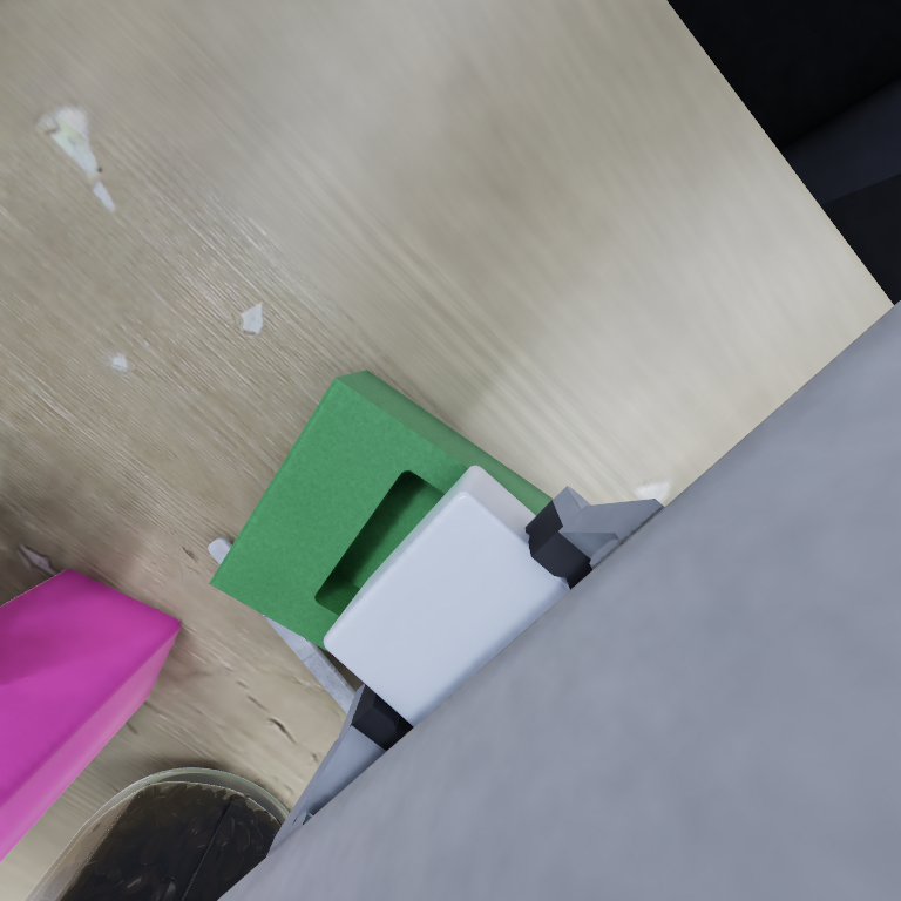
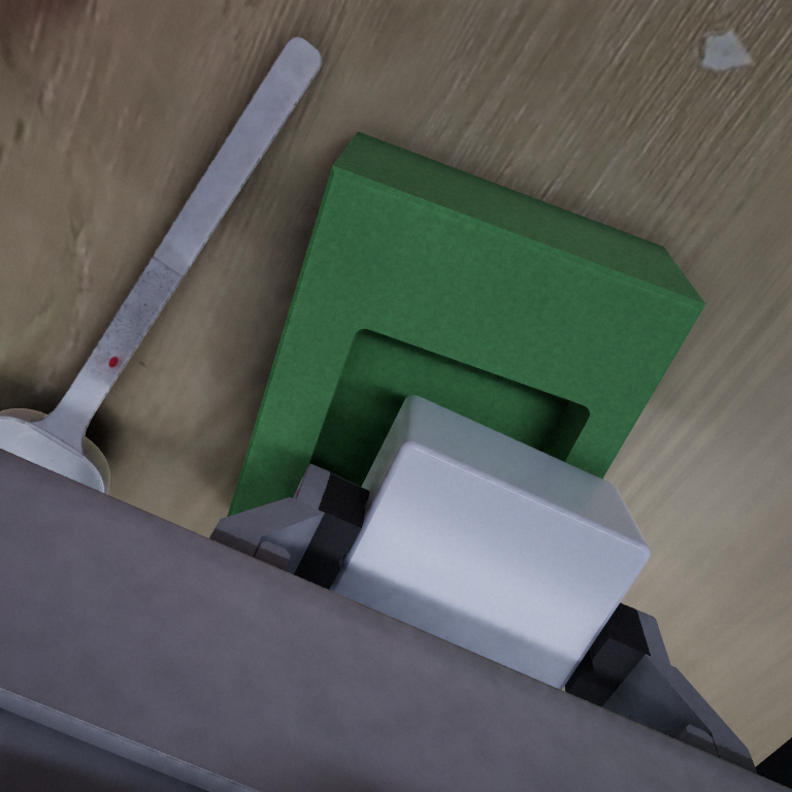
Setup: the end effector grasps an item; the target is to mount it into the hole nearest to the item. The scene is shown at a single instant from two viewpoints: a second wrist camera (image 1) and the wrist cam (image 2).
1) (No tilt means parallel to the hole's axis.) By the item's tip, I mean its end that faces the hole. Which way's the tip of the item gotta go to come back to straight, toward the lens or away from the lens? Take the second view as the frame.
Toward

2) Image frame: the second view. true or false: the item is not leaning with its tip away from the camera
false

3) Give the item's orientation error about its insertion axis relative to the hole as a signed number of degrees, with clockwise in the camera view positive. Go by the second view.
5.1°

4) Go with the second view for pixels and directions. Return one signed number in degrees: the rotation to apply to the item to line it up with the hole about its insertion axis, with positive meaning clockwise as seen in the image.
-5.1

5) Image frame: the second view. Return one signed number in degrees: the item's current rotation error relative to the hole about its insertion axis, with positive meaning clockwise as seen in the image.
5.1

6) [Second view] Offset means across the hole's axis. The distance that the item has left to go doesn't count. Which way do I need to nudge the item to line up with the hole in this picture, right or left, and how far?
Left, 8.0 mm

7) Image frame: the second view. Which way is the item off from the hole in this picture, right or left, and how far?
Right, 8.0 mm

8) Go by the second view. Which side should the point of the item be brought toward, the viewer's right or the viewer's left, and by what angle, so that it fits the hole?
The viewer's right, 2.4°

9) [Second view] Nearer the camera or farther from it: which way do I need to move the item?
Nearer the camera.

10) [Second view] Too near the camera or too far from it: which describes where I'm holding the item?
Too far from it.
